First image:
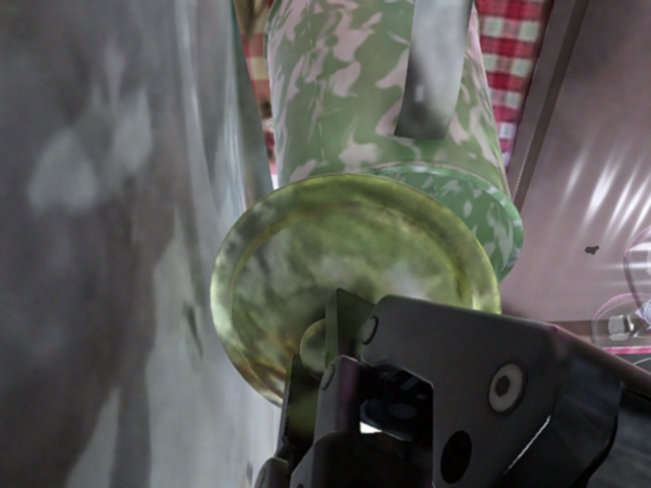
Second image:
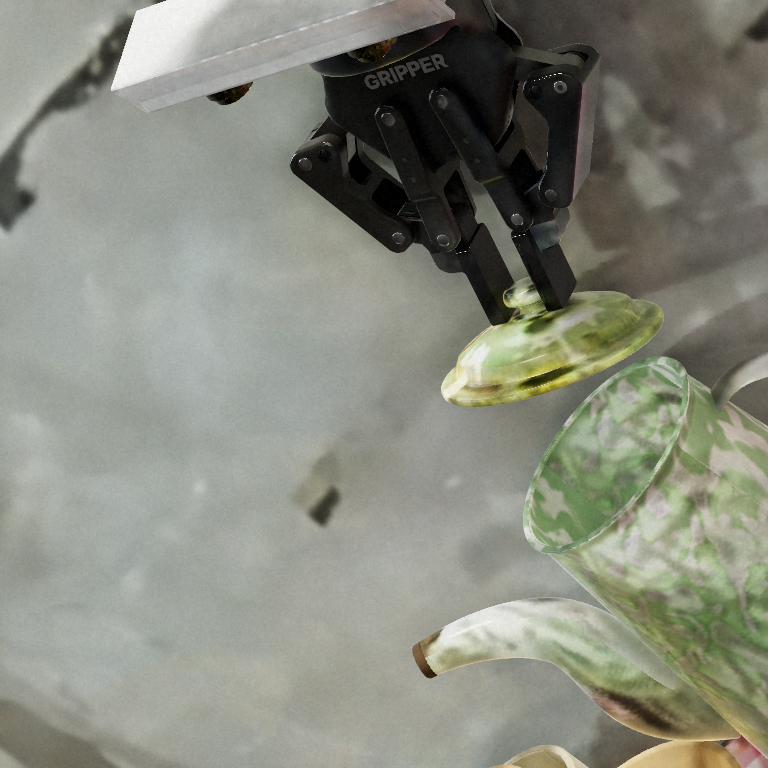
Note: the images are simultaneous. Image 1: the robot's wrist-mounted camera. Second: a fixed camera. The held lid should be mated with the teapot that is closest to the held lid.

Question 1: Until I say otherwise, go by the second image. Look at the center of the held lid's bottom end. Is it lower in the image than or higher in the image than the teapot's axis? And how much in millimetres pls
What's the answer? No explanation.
18.0 mm higher

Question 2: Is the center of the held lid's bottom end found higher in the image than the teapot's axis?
Yes

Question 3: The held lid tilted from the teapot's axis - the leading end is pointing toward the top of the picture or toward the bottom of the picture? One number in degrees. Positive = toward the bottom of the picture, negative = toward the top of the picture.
29.9

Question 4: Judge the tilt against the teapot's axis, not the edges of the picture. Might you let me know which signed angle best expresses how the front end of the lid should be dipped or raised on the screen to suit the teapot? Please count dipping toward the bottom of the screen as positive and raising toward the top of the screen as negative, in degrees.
-29.9°

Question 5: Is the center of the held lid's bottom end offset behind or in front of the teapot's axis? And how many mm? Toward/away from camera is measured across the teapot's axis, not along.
18.7 mm behind

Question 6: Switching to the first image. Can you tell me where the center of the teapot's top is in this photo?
(399, 256)

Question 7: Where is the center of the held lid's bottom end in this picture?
(350, 309)

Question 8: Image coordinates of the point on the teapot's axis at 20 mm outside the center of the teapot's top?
(405, 296)

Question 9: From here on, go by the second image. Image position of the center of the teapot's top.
(603, 452)

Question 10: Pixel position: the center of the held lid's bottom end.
(553, 356)

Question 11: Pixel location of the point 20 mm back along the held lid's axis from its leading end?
(536, 311)

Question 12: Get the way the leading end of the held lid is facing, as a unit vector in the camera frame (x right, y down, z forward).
[0.35, 0.90, 0.25]

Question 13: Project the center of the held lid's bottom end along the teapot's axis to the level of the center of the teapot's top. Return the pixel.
(615, 405)

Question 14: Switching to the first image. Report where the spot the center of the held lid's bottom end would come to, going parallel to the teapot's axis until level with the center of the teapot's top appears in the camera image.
(346, 234)

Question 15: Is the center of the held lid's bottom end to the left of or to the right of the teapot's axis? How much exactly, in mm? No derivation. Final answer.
20.0 mm left
